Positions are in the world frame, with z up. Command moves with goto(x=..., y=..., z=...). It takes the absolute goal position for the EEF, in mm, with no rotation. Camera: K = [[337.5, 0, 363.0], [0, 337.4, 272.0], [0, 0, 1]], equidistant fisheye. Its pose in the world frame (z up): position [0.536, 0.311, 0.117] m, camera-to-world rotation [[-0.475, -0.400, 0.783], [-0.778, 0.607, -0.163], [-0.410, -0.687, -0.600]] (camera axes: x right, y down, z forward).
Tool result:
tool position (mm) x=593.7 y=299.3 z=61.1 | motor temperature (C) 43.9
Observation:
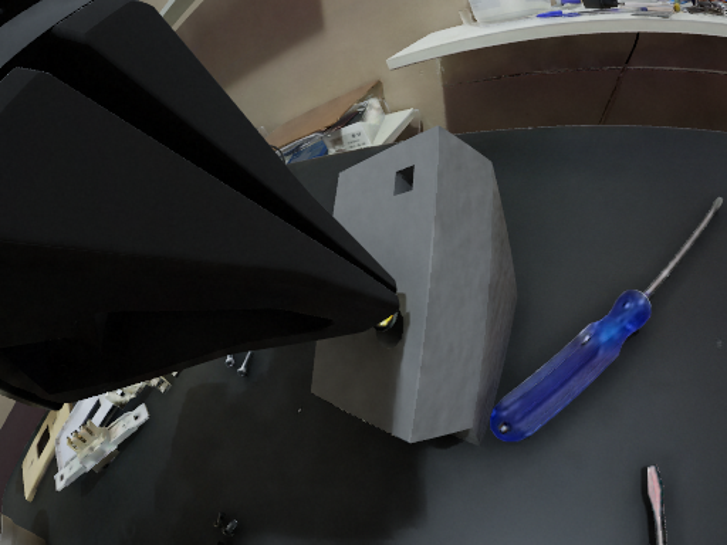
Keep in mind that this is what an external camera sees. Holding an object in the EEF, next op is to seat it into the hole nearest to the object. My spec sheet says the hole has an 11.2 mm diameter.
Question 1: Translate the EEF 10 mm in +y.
goto(x=593.7, y=309.3, z=61.1)

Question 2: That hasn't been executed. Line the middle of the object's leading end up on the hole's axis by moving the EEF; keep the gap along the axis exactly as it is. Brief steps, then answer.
Now at x=593.7 y=299.3 z=61.1
Move by x=-0.8 y=3.1 z=-2.4
x: 593.7 - 0.8 = 592.9
y: 299.3 + 3.1 = 302.4
z: 61.1 - 2.4 = 58.7
So: goto(x=592.9, y=302.4, z=58.7)
